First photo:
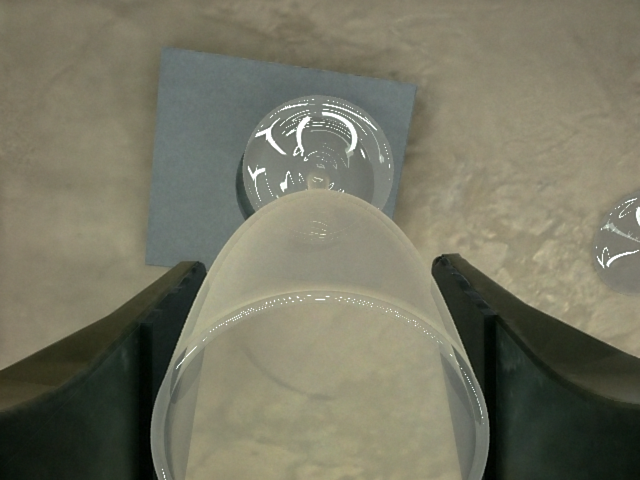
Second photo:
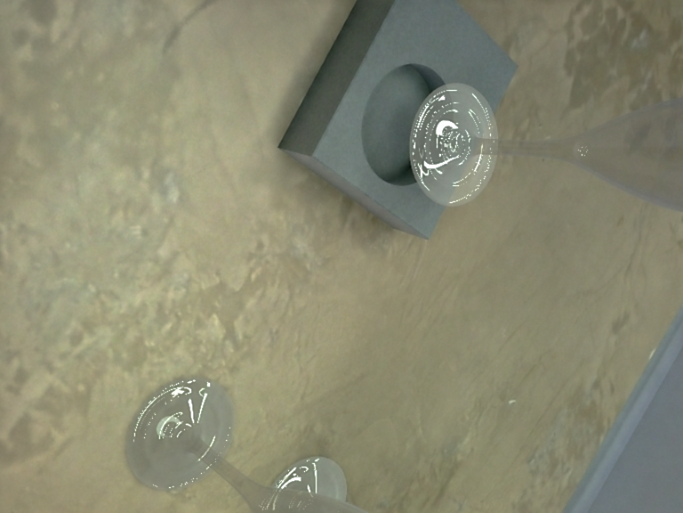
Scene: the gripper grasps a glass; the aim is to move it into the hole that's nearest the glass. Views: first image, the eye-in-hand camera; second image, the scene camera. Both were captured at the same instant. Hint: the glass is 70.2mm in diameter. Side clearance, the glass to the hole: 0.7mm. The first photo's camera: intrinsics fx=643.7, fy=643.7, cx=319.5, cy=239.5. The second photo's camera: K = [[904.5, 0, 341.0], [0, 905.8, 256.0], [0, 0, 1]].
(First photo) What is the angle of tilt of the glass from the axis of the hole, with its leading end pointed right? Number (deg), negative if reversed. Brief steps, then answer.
Leading end at [318, 171]
50 mm back along its center line: [317, 197]
If it were straight, that would be at [333, 194]
The difference has a component of 15.5 px left
At about 2.51 px/mm, that's 15.5 / 2.51 = 6.2 mm
Its tail end leans asin(6.2 / 50) = 7° that way, so its leading end points right
Answer: +7
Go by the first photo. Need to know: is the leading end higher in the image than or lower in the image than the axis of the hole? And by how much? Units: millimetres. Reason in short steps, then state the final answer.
Leading end at [318, 171], hole at [305, 186]
Gap along the axis ≈ 26.9 mm
Pushed straight in, it lands at [311, 161]
Its miss has a component of 24.7 px up in the image
Scale that way ≈ 1.93 px/mm
Offset = 24.7 / 1.93 = 12.8 mm
Answer: higher, 12.8 mm
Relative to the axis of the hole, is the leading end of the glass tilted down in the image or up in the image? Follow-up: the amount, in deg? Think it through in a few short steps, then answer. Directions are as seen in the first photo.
Leading end at [318, 171]
50 mm back along its center line: [317, 197]
If it were straight, that would be at [333, 194]
The difference has a component of 3.1 px down in the image
At about 2.48 px/mm, that's 3.1 / 2.48 = 1.2 mm
Its tail end leans asin(1.2 / 50) = 1° that way, so its leading end points up in the image
Answer: up, 1°
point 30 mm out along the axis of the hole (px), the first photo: [312, 199]
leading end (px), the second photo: [452, 145]
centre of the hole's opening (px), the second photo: [409, 125]
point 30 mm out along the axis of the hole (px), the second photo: [444, 132]
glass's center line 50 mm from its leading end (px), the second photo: [520, 147]
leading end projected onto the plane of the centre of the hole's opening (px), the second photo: [421, 138]
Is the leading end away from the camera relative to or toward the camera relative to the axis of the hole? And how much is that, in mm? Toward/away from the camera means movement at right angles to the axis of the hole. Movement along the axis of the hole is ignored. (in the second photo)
away, 11.7 mm
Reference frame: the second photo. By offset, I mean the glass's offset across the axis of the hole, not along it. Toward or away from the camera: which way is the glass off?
Away from the camera
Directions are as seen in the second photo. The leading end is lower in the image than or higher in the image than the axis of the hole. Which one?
lower
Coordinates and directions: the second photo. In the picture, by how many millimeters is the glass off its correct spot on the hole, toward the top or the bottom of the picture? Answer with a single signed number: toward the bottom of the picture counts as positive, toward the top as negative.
+6.0 mm
